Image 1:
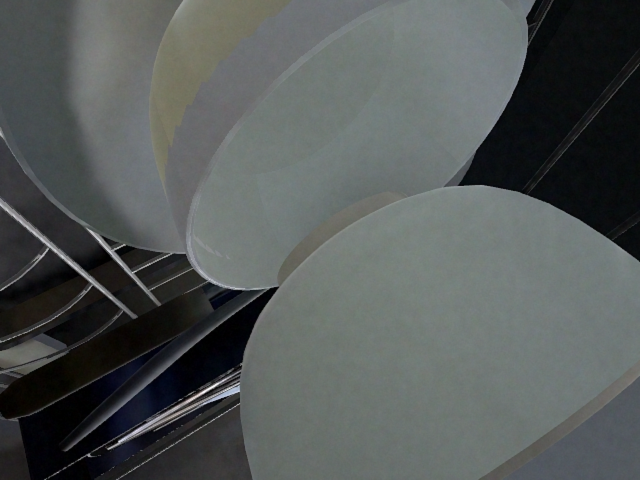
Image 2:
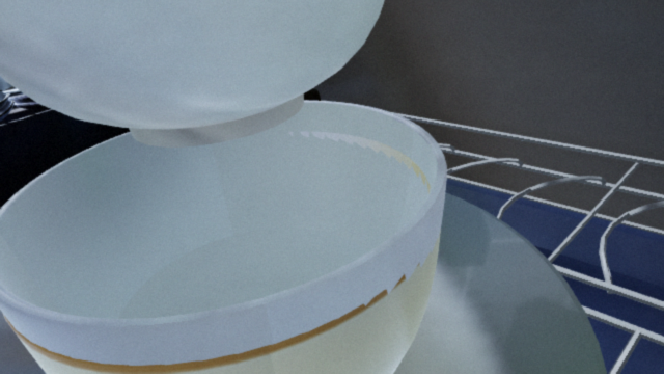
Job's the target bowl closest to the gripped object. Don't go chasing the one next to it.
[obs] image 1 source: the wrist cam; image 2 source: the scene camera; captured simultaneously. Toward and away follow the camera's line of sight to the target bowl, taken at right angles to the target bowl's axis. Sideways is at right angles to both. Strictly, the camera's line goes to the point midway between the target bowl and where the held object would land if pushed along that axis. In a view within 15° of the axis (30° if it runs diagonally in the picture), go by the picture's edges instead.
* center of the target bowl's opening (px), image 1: (365, 174)
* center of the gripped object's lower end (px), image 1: (344, 244)
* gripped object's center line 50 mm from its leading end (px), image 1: (443, 384)
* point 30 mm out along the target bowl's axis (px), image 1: (427, 251)
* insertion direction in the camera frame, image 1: [-0.53, -0.77, 0.37]
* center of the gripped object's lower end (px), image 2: (219, 113)
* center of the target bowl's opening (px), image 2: (224, 175)
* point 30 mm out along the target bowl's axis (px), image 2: (195, 61)
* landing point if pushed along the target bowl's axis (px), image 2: (227, 146)
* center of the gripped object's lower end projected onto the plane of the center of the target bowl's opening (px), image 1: (327, 219)
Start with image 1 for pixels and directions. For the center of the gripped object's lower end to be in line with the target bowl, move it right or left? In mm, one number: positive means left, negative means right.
-18.1
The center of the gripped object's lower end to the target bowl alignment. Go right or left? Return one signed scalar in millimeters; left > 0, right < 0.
-18.1
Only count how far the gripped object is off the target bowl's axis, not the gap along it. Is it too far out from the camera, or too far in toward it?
Too far out from the camera, 10.0 mm.
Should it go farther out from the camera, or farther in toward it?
Farther in toward the camera, 10.0 mm.
